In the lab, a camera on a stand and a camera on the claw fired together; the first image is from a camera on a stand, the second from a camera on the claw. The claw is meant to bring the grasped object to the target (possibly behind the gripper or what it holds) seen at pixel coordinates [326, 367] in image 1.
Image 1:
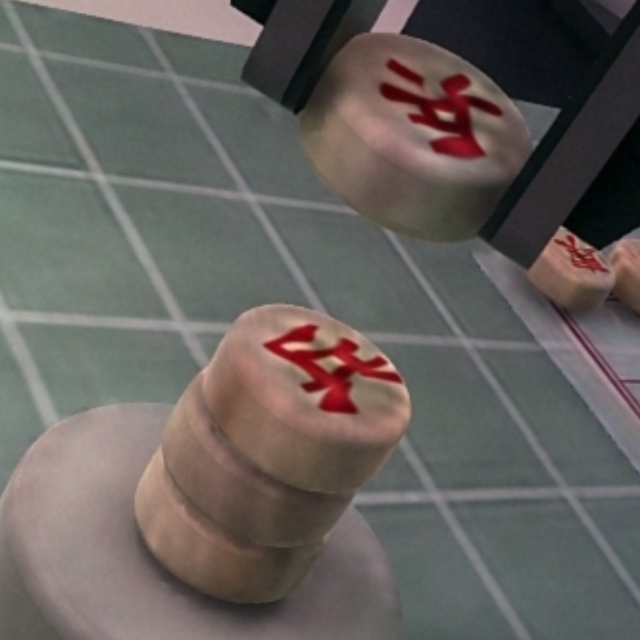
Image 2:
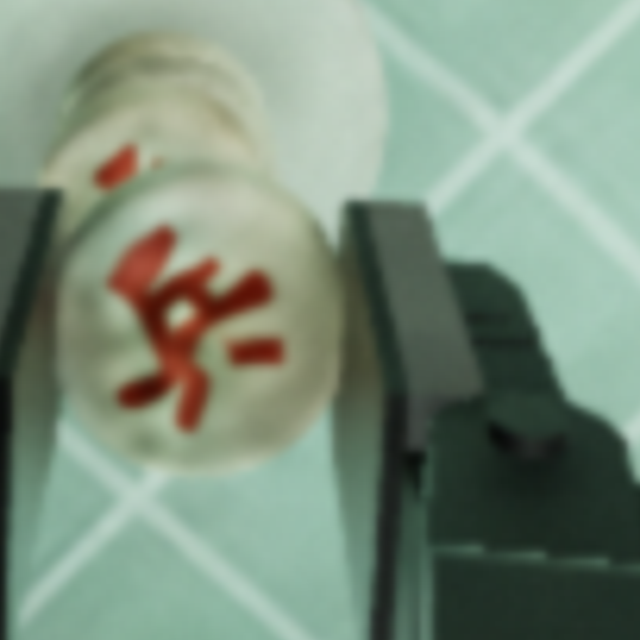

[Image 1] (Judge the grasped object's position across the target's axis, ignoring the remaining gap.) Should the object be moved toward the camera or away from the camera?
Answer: away from the camera
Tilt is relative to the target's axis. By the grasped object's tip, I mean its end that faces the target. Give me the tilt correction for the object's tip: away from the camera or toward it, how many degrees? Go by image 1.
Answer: Toward the camera, 8.2°
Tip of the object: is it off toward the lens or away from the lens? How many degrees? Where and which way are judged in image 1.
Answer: Away from the lens, 8.2°
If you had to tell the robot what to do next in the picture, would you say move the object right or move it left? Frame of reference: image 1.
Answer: I'd say move it right.
